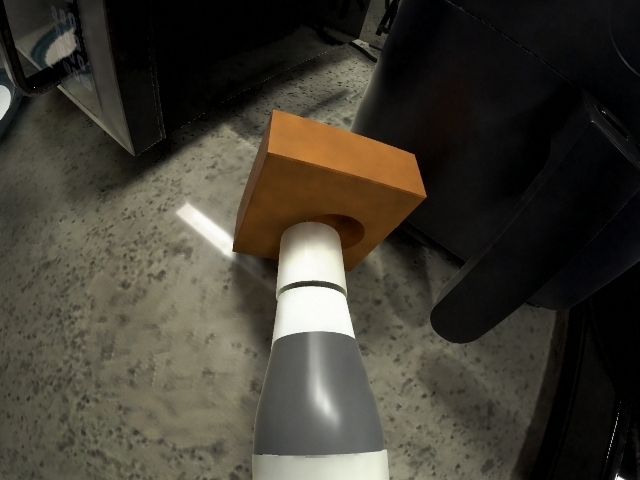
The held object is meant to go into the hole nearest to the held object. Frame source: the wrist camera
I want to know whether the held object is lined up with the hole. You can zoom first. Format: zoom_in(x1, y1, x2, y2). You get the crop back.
zoom_in(210, 140, 520, 450)
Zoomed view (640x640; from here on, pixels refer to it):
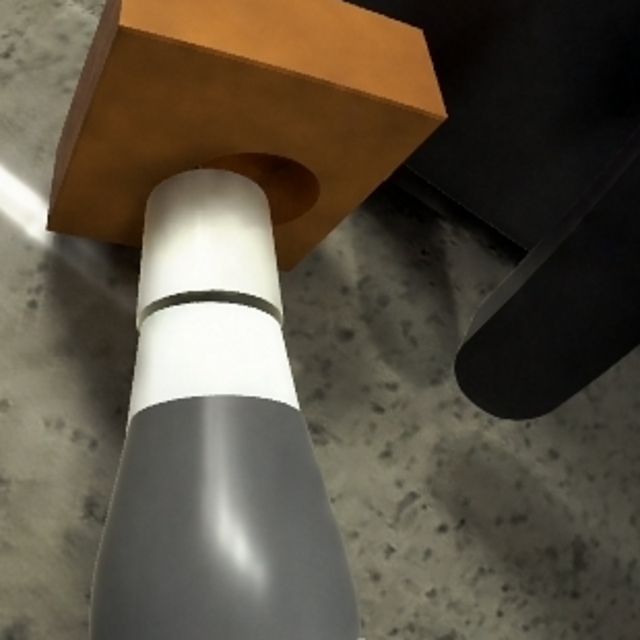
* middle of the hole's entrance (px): (249,194)
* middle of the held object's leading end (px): (207,201)
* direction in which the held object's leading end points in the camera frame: [-0.04, -0.80, 0.59]
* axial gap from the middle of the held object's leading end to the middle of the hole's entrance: 3 mm
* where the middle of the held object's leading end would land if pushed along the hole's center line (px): (207,190)
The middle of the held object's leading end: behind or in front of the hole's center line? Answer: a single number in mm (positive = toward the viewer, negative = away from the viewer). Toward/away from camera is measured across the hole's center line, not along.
3
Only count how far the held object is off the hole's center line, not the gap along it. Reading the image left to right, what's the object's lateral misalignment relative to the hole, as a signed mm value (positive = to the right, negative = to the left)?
-11 mm
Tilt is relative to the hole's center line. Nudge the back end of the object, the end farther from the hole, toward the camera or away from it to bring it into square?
Away from it
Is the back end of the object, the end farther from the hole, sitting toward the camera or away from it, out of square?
Toward the camera
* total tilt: 4°
